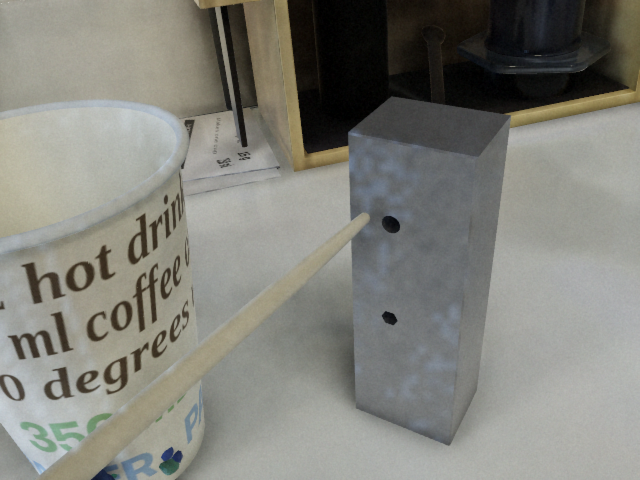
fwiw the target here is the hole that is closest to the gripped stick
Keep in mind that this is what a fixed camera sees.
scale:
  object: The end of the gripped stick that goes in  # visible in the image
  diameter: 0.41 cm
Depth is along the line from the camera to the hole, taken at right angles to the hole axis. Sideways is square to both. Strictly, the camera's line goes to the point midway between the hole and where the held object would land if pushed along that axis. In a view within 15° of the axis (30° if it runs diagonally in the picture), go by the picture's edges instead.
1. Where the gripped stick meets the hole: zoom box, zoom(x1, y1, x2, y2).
zoom(310, 170, 410, 270)
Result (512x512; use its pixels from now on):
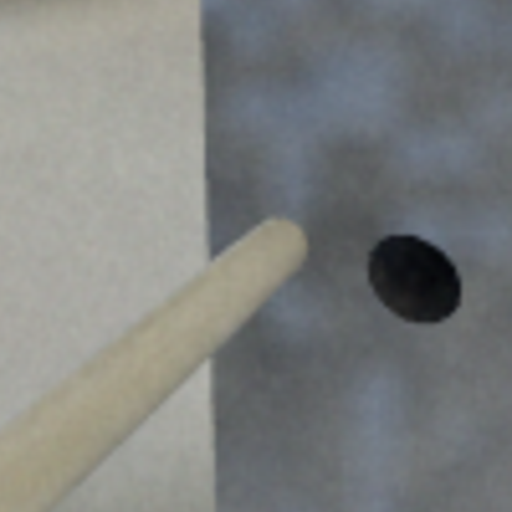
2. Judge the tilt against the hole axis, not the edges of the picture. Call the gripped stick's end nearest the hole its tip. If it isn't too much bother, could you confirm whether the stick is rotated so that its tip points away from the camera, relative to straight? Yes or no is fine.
Yes
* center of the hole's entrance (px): x=414, y=279
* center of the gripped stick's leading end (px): x=283, y=243
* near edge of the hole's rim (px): x=441, y=250
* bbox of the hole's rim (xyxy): [367, 234, 461, 324]
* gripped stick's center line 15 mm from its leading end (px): x=174, y=337
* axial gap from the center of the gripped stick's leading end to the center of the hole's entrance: 0.003 m
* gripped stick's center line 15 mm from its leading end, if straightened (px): x=154, y=381
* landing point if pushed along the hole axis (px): x=306, y=218
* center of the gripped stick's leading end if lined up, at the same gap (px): x=392, y=305
